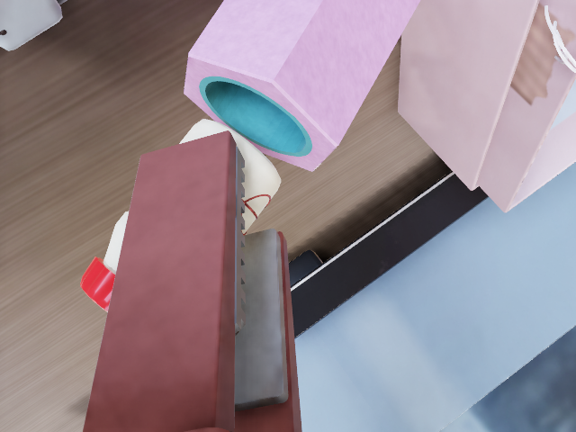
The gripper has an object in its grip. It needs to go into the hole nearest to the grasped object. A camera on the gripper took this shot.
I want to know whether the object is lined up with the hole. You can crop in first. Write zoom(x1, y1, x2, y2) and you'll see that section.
zoom(160, 0, 360, 200)
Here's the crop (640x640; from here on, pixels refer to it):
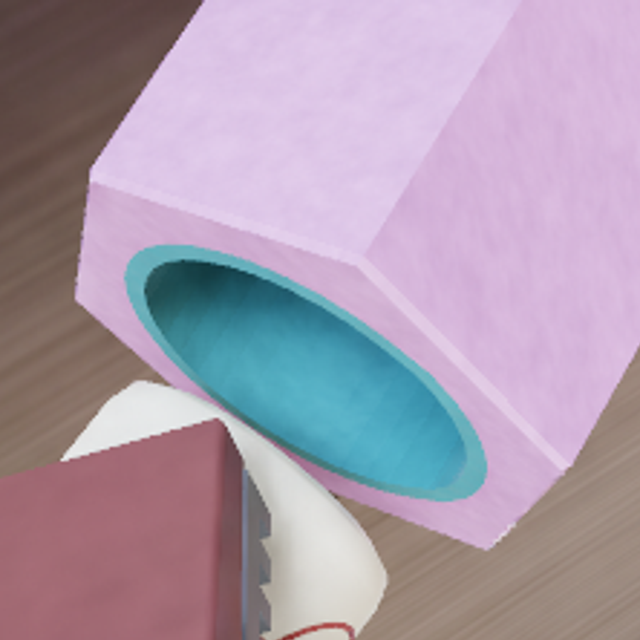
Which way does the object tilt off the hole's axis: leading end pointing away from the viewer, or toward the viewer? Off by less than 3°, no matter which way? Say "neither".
Toward
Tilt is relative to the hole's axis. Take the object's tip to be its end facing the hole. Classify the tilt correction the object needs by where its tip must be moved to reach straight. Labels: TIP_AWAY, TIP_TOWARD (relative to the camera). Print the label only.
TIP_AWAY
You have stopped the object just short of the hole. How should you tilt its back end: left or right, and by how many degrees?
Right, 6°
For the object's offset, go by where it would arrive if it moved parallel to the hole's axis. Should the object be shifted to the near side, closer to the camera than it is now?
Yes
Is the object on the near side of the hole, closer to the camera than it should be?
No
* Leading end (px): [267, 475]
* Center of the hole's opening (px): [304, 380]
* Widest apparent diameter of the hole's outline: 372 px
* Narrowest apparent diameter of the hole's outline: 132 px
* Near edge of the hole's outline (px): [341, 317]
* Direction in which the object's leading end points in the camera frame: [0.60, -0.79, 0.15]
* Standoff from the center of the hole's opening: 4.9 mm
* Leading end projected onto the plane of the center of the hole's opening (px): [302, 418]
